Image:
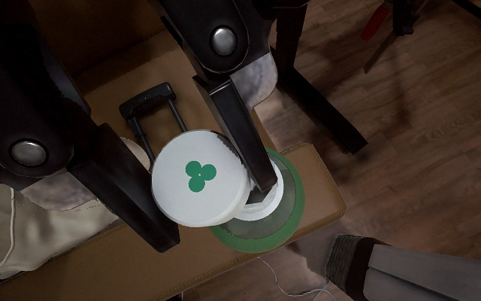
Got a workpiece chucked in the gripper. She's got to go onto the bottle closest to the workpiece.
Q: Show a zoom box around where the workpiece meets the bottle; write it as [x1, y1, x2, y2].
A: [100, 60, 320, 280]
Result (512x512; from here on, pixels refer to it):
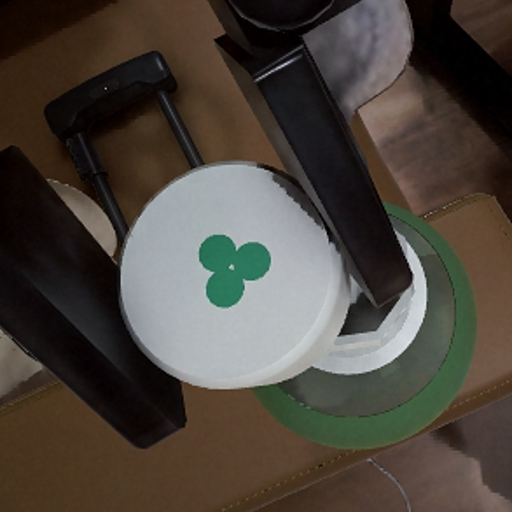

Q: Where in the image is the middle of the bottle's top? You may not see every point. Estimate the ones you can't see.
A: (342, 273)

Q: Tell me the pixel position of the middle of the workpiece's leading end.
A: (257, 287)

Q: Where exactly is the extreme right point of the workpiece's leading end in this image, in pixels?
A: (350, 285)

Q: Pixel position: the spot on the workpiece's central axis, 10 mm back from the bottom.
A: (242, 277)

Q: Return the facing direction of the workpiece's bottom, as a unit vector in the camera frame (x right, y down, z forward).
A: [0.10, 0.28, 0.95]

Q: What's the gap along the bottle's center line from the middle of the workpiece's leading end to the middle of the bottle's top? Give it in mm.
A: Unclear when looking along the axis: roughly 0 to 8 mm. A look from the side would help.

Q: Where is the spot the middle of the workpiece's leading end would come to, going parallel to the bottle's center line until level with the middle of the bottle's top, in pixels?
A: (263, 291)

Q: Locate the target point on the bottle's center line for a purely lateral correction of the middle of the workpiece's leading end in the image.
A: (341, 268)

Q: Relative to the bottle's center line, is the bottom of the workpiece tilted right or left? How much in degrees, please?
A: 1° right

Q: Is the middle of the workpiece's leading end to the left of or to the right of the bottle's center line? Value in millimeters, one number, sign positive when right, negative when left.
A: -13.5

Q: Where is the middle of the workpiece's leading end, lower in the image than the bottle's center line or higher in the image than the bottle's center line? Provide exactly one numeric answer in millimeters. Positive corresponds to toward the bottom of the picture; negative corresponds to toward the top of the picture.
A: +2.9

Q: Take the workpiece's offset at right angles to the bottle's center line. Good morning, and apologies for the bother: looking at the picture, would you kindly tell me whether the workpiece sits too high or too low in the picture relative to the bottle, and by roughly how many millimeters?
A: Too low, by 2.9 mm
